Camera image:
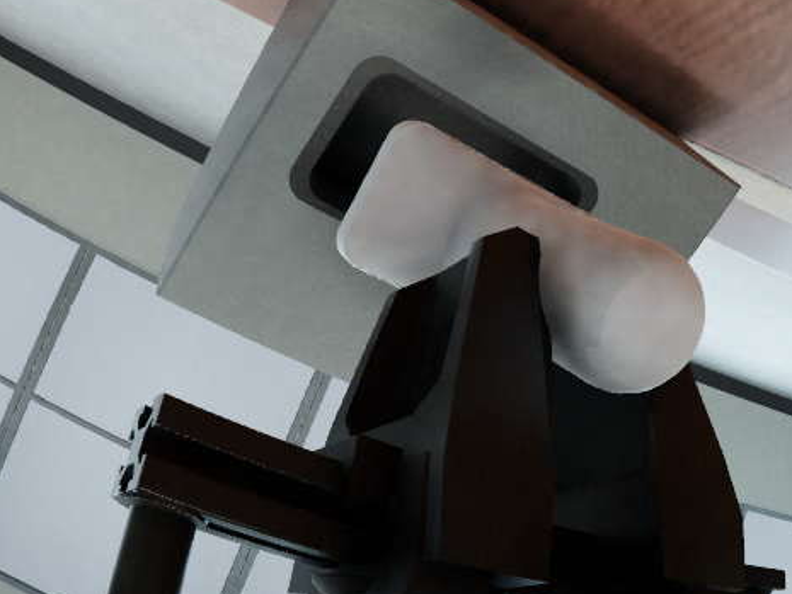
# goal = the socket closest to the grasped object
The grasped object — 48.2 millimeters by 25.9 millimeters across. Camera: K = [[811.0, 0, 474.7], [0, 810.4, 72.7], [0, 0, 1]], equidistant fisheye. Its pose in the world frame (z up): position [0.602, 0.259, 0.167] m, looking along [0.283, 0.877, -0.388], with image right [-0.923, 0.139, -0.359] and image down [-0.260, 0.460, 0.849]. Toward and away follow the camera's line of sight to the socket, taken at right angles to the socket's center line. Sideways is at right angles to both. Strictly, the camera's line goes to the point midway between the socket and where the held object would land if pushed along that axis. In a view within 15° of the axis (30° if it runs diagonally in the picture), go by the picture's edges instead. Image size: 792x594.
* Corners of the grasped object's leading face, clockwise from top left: [398, 110], [611, 229], [550, 351], [325, 249]
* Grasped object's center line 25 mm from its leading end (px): [548, 275]

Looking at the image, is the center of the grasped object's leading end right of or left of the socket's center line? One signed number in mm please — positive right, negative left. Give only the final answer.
0.6
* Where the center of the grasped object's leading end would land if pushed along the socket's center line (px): [457, 195]
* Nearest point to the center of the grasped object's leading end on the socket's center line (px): [472, 233]

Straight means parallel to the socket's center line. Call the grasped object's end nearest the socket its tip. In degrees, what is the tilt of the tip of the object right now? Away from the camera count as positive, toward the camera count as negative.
+8°

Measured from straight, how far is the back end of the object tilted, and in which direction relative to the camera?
8°, toward the camera

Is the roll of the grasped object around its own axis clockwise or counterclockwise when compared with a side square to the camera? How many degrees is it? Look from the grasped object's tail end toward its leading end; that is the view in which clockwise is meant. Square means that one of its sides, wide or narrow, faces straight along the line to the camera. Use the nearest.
1° counterclockwise

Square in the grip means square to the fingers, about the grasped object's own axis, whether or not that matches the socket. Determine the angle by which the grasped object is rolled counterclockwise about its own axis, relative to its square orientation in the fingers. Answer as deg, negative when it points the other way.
0

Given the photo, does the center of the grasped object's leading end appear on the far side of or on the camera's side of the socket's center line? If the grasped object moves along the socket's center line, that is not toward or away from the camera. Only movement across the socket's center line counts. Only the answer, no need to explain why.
Far side

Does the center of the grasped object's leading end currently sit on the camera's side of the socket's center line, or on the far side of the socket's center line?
Far side
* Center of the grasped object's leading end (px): [479, 240]
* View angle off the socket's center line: 27°

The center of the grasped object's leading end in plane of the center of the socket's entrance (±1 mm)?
No
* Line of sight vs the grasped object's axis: 27°
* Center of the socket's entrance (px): [450, 189]
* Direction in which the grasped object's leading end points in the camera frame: [-0.40, -0.03, 0.92]

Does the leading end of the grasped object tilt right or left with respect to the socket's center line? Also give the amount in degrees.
15° left

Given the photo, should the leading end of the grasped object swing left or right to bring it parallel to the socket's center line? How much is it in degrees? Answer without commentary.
15° right

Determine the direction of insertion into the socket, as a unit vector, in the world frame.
[0.54, 0.67, -0.51]

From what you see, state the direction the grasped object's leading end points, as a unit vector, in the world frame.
[0.64, 0.74, -0.23]
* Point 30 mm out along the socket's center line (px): [487, 263]
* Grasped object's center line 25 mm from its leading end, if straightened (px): [518, 316]
